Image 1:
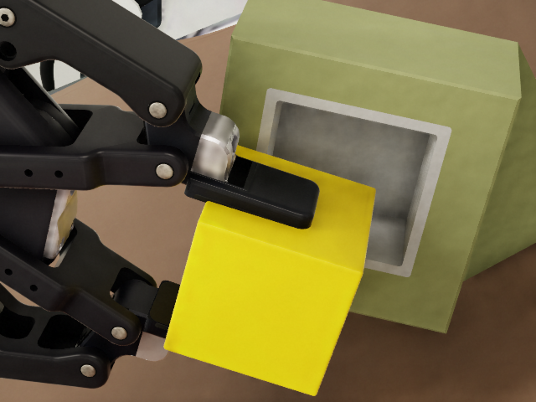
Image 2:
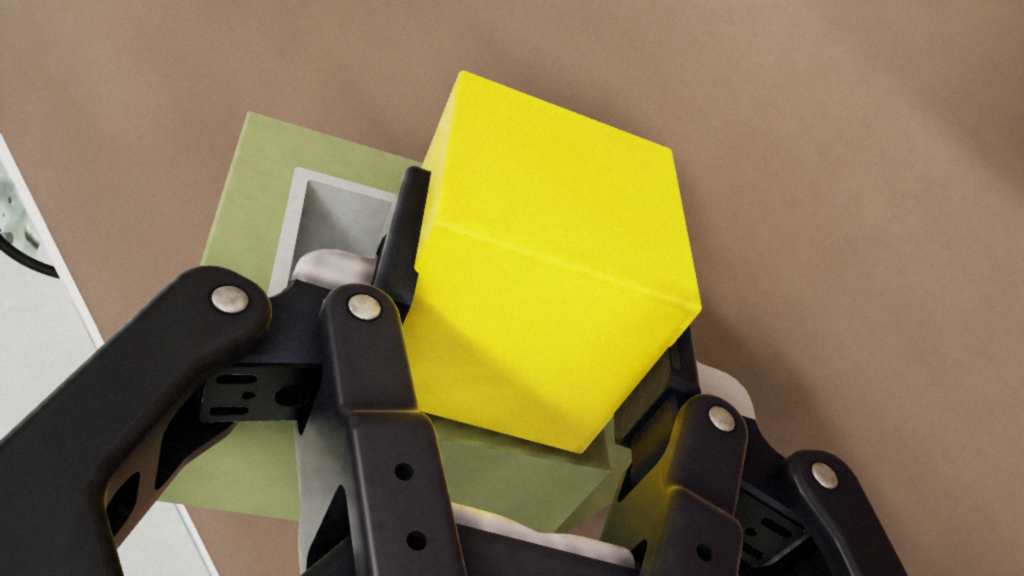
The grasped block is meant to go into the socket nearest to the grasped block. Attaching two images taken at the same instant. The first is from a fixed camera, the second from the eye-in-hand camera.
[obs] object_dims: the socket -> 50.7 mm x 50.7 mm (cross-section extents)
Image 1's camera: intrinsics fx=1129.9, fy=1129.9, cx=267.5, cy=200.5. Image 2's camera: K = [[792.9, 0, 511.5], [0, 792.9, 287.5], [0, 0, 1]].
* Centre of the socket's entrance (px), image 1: (341, 186)
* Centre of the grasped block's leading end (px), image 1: (283, 225)
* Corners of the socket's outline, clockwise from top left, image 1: (276, 100), (438, 135), (401, 267), (252, 233)
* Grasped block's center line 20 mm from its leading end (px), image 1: (274, 259)
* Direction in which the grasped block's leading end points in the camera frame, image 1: [0.16, -0.50, 0.85]
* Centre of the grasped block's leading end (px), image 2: (481, 339)
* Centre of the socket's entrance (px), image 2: (403, 276)
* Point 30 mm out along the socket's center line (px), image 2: (446, 181)
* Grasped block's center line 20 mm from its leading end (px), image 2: (515, 280)
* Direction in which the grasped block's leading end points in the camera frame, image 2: [-0.38, 0.66, 0.65]
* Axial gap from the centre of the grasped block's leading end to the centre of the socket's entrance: 1.8 mm
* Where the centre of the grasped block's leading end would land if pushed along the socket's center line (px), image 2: (478, 344)
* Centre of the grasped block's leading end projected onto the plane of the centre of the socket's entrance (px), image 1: (284, 222)

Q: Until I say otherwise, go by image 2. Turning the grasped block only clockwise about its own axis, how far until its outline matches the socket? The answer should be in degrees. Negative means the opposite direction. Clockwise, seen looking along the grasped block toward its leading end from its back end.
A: -6

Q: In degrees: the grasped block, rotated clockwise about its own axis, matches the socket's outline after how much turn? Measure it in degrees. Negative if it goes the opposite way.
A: -6

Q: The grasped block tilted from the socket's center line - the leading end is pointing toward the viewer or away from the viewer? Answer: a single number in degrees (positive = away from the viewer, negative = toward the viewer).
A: 1

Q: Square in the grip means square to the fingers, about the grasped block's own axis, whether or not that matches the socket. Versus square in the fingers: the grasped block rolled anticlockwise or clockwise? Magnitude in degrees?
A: Anticlockwise, 1 deg

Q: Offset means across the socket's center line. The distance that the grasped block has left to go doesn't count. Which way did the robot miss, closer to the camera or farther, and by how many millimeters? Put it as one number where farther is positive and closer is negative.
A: -8.4 mm
